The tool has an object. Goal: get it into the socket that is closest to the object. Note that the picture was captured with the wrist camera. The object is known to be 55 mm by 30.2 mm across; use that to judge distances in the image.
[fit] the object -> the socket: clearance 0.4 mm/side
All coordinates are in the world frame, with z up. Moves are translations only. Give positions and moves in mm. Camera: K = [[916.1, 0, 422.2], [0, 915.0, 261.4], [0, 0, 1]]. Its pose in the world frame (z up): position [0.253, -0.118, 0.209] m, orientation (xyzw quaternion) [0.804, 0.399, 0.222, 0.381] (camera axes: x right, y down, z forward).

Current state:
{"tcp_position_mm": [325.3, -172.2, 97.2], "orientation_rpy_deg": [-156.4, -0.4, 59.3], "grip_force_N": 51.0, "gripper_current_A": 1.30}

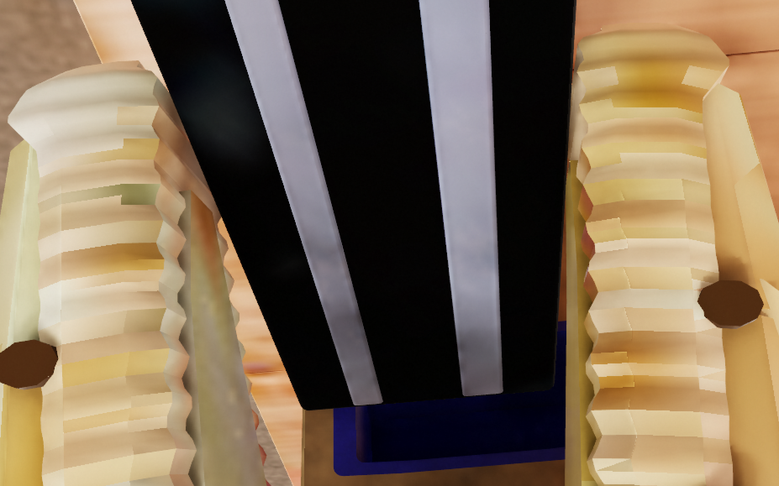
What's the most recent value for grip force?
51.0 N
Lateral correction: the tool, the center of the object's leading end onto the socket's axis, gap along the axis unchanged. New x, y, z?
[330.8, -163.4, 102.0]
